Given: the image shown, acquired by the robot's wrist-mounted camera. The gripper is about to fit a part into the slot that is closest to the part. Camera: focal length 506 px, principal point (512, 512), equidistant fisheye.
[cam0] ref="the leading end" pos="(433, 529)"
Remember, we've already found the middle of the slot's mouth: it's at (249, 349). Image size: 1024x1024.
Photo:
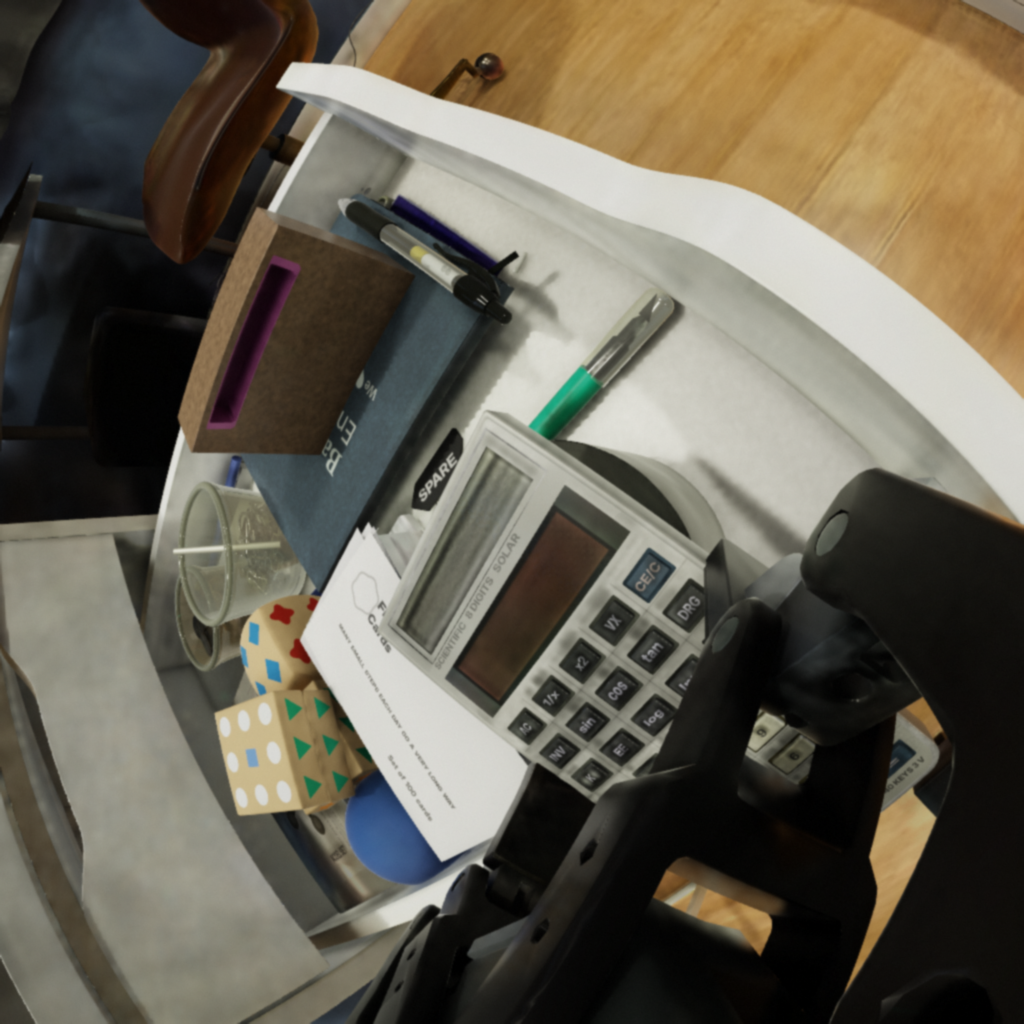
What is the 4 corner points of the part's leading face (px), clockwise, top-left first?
(483, 410), (506, 409), (399, 617), (375, 631)

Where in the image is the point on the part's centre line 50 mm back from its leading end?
(593, 654)

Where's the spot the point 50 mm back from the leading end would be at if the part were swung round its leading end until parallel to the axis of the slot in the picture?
(566, 683)

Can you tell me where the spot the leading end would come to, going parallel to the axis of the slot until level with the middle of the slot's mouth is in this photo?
(269, 321)

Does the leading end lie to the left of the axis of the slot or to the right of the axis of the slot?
right

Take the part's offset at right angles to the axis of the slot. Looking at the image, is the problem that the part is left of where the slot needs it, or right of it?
It's right of it.

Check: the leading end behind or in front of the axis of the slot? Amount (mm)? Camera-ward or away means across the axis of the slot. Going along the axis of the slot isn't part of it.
in front, 5.2 mm

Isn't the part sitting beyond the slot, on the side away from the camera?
No

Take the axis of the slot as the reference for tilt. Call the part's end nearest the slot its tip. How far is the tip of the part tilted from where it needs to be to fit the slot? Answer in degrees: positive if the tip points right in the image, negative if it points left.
-11°

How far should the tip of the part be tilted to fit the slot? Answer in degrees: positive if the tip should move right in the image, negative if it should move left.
+11°

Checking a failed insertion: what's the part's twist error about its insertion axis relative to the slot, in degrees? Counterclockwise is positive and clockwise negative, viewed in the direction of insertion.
2°

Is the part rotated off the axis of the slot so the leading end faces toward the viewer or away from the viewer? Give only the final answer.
toward

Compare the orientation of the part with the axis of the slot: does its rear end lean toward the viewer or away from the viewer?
away

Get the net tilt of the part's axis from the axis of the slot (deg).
12°

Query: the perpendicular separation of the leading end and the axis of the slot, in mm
13.7 mm
